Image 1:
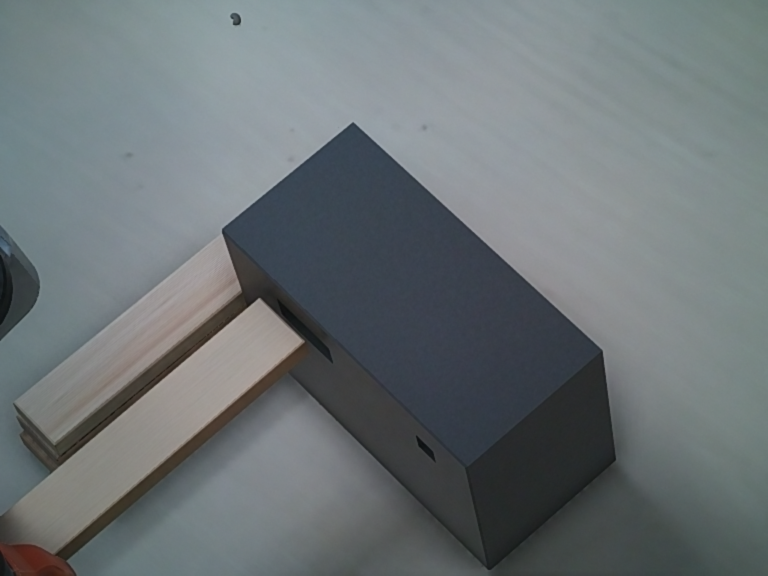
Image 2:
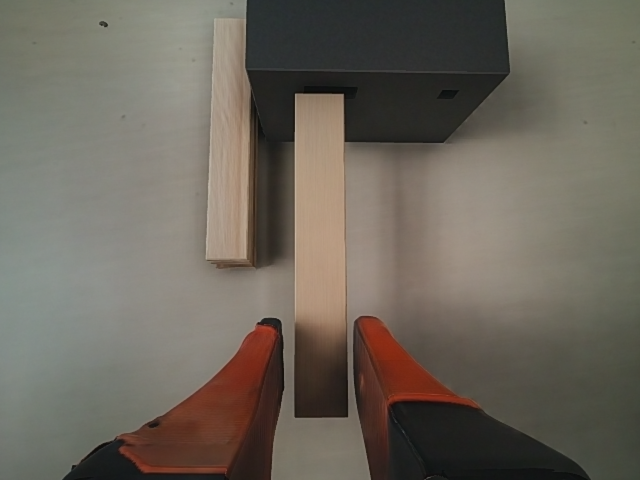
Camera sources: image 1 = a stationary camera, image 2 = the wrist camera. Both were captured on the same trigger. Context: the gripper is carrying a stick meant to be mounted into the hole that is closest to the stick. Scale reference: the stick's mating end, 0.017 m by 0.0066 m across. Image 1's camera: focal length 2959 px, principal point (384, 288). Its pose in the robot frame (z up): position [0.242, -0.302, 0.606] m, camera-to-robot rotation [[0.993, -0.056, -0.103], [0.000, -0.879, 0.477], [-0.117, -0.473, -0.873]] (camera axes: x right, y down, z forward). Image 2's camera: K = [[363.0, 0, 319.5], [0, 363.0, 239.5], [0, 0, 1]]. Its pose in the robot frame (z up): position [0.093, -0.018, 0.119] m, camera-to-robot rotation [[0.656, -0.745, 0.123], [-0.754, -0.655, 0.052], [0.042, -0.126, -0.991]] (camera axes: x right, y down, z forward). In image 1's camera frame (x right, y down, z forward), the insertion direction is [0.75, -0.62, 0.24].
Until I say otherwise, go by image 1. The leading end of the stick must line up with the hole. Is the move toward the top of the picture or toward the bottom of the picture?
Down
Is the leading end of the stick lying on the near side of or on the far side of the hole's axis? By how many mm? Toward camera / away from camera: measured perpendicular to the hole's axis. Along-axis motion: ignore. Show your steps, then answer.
Image 1: leading end at (285, 324), hole at (305, 331)
Image 2: leading end at (319, 97), hole at (330, 92)
Let g be the gap along the axis, d the offset away from image 1's camera, and s the offset downward in image 1
s ≈ -4.2 mm
In image 1 it looks 2.6 mm out along the axis: 0.98 g + 0.21 d = 2.6
In image 2 it looks -3.8 mm across the axis (right is positive): -0.51 d + 0.86 s = -3.8
Solving: g = 2.6 mm, d = 0.4 mm
Answer: 0.4 mm to the far side
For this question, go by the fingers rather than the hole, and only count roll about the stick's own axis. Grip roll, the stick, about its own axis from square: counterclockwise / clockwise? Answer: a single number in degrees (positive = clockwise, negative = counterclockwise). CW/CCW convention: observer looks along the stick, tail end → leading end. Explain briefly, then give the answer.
Across its leading end, its midline runs from (262, 302) to (308, 347)
Square in the fingers, that would run from (262, 302) to (308, 347)
So it's rolled about 0°
Answer: 0
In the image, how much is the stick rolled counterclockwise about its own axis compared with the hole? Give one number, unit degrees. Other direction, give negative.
1
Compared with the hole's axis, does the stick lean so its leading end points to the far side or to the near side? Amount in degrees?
1° to the near side
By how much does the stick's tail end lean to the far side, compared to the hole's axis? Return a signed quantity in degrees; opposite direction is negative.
1
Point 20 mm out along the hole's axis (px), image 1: (240, 385)
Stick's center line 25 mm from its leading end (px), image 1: (204, 393)
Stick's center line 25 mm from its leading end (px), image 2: (319, 166)
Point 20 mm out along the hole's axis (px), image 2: (330, 146)
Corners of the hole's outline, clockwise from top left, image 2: (303, 86), (358, 86), (354, 99), (303, 98)
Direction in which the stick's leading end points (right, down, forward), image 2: [0.00, -0.99, 0.11]
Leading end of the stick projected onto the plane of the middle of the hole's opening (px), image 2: (319, 90)
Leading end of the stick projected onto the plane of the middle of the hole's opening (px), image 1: (293, 318)
